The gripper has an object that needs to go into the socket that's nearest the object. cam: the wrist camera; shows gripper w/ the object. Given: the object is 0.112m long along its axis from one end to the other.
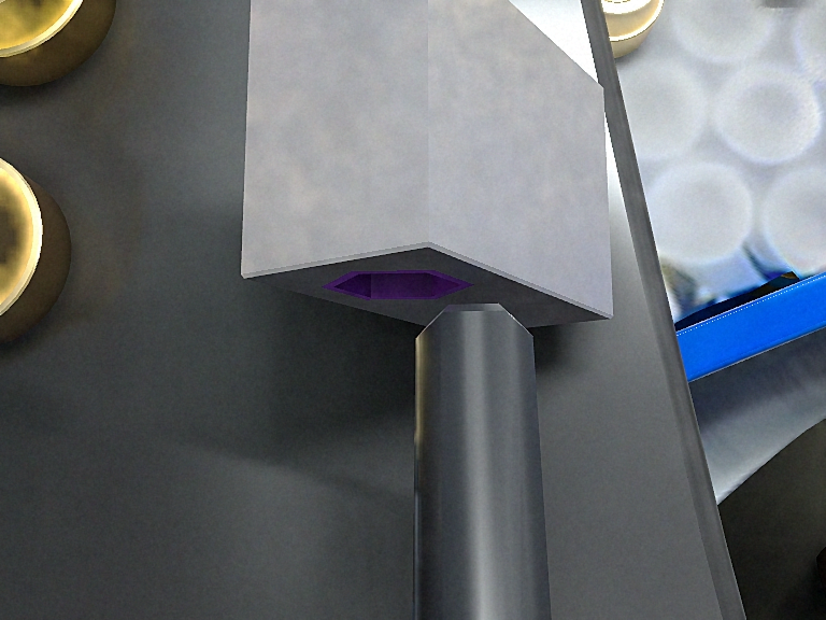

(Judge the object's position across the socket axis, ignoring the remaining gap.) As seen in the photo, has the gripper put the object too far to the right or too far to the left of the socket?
It has put it too far to the right.
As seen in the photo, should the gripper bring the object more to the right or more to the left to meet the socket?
It should bring it more to the left.
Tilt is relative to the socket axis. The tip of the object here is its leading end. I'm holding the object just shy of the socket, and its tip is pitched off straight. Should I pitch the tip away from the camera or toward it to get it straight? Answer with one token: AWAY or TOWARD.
TOWARD
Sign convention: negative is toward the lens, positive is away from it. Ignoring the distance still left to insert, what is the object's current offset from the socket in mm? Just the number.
-8.0
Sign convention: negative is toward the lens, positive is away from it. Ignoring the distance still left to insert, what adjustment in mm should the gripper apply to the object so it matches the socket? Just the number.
8.0
